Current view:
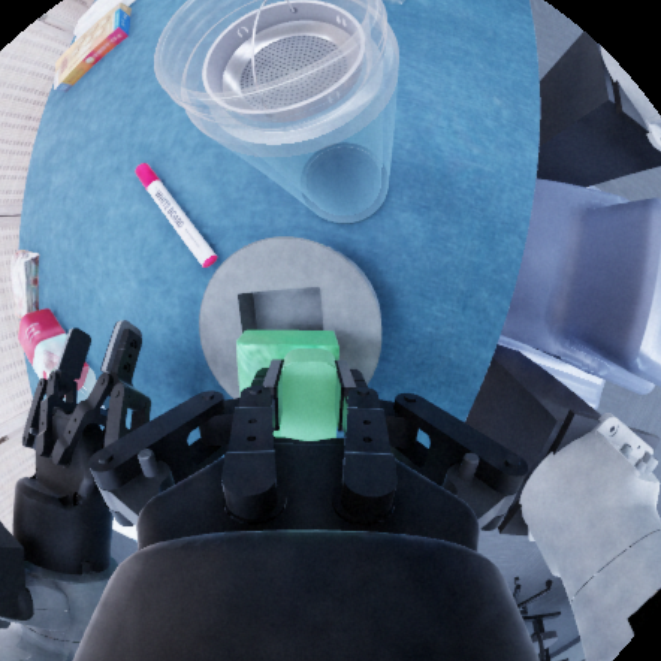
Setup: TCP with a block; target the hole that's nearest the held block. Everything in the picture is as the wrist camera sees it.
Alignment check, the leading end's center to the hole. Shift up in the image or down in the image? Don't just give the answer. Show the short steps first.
Leading end at [289, 375], hole at [281, 336]
Gap along the axis ≈ 12.0 mm
Pushed straight in, it lands at [294, 369]
Its miss has a component of 32.4 px down in the image
Scale that way ≈ 1.33 px/mm
Offset = 32.4 / 1.33 = 24.4 mm
So: up
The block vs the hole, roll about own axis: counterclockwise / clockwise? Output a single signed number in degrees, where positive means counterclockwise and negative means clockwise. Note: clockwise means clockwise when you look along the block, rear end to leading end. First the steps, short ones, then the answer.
Across its leading end, its midline runs from [247, 374] to [333, 375]
Matched to the hole, that would run from [247, 378] to [332, 371]
So it's rolled about 6° clockwise
So: -6
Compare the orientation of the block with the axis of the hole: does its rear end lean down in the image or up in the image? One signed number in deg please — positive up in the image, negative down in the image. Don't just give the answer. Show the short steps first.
Leading end at [289, 375]
50 mm back along its center line: [283, 409]
If it were straight, that would be at [263, 407]
The difference has a component of 0.5 px down in the image
At about 1.63 px/mm, that's 0.5 / 1.63 = 0.3 mm
Its rear end leans asin(0.3 / 50) = 0° that way
So: 0
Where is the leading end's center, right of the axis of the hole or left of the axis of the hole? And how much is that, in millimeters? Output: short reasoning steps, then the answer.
Leading end at [289, 375], hole at [281, 336]
Gap along the axis ≈ 12.0 mm
Pushed straight in, it lands at [294, 369]
Its miss has a component of 12.3 px right
Scale that way ≈ 1.33 px/mm
Offset = 12.3 / 1.33 = 9.2 mm
So: 9.2 mm right
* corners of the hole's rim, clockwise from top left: [237, 293], [320, 286], [327, 379], [249, 379]
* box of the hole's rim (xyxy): [237, 286, 327, 379]
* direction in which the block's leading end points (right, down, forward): [0.02, -0.31, 0.95]
